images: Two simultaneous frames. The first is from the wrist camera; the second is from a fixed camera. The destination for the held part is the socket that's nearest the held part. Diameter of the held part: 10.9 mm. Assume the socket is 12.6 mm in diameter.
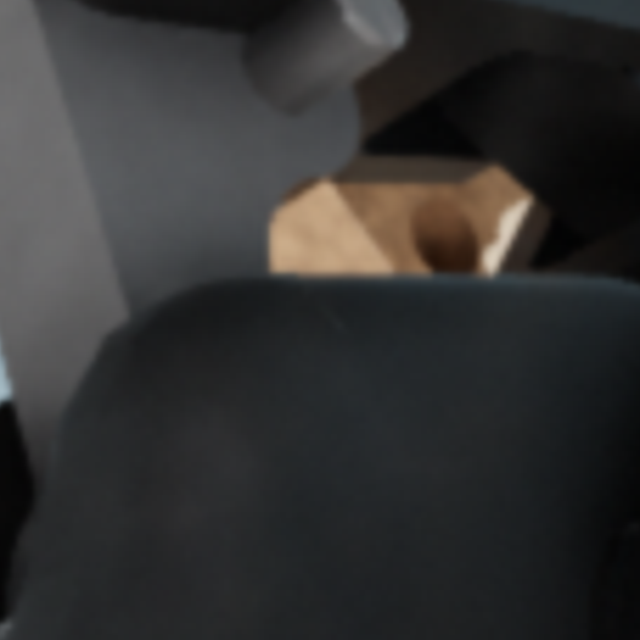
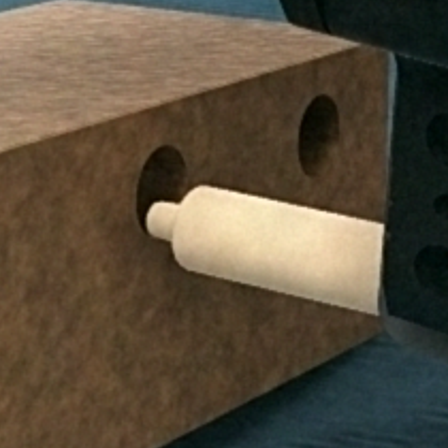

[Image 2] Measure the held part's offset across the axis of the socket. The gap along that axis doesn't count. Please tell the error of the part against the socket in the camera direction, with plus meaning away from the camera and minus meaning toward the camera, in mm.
-5.5 mm
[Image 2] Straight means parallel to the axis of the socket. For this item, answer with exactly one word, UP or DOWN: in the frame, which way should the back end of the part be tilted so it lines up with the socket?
UP
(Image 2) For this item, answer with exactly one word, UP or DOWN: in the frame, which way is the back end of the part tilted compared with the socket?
DOWN
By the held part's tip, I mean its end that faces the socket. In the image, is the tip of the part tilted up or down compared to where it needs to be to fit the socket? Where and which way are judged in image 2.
up
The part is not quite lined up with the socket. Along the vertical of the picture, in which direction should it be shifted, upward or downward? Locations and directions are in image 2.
Upward
